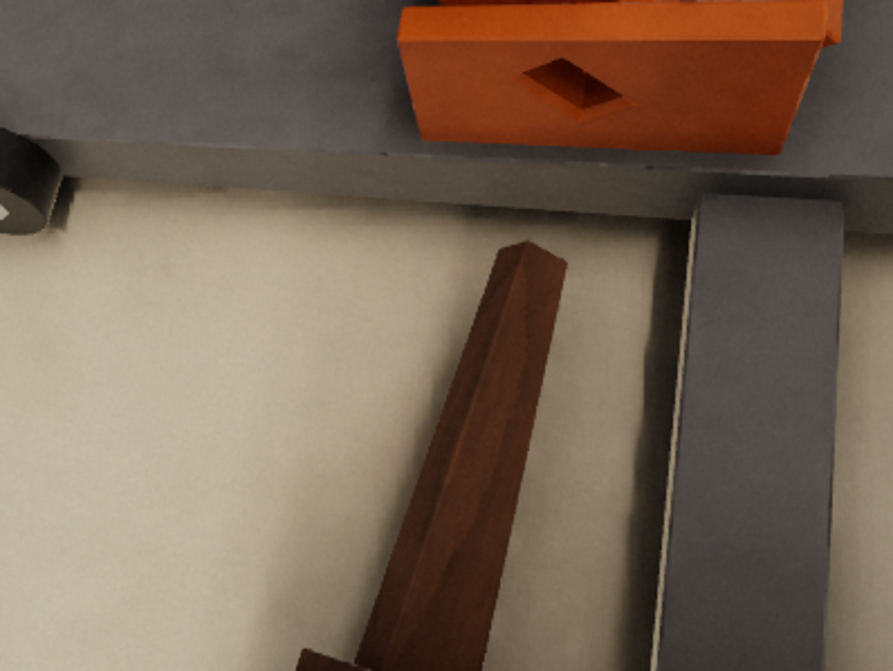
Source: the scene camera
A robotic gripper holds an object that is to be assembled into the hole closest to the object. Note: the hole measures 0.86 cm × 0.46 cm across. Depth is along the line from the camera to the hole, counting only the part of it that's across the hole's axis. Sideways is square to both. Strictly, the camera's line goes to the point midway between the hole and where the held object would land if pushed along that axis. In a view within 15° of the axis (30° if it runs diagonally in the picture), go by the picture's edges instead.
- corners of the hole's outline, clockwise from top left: (516, 79), (561, 62), (625, 101), (579, 115)
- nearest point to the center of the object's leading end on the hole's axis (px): (552, 249)
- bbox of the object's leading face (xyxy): [496, 237, 571, 269]
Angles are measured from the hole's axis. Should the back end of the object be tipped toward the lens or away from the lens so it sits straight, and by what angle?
Away from the lens, 4°
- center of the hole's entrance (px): (570, 90)
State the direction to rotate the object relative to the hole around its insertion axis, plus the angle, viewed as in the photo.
clockwise, 9°
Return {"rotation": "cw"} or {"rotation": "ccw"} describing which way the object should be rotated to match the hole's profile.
{"rotation": "cw"}
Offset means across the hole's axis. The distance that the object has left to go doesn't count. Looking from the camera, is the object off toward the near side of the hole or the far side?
Far side
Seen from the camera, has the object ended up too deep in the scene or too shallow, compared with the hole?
Too deep
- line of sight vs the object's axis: 64°
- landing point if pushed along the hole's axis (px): (553, 98)
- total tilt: 8°
